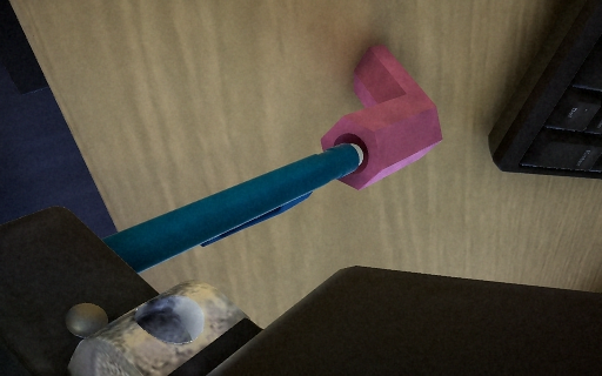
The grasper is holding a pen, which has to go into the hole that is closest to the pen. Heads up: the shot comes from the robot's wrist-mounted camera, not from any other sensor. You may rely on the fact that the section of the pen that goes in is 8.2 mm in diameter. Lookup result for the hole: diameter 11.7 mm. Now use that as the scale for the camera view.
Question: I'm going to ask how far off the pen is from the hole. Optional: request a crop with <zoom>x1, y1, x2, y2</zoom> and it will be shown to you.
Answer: <zoom>290, 80, 420, 210</zoom>
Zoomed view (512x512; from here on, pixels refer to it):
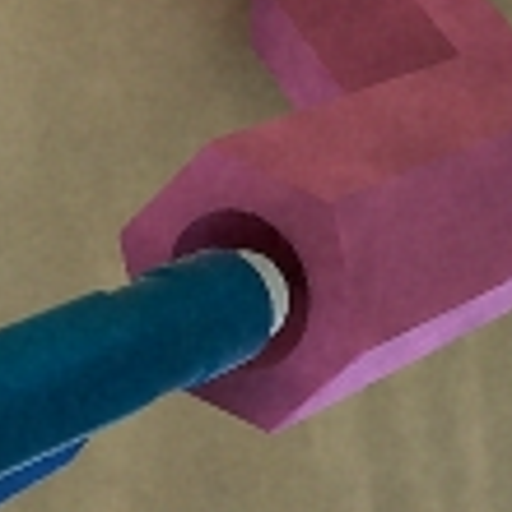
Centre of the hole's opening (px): (237, 290)
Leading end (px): (253, 293)
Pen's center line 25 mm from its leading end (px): (33, 387)
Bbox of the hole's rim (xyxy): [167, 209, 309, 371]
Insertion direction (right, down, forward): [0.59, -0.27, 0.76]
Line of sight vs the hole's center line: 35.4 deg
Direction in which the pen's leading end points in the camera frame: [0.59, -0.27, 0.76]
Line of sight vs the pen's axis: 35.1 deg
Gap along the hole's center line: 2 mm
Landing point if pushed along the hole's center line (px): (269, 286)
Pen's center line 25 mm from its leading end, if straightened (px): (34, 388)
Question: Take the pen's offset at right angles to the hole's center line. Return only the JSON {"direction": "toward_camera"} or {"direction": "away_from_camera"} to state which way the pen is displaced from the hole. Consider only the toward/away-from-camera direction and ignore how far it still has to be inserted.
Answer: {"direction": "toward_camera"}
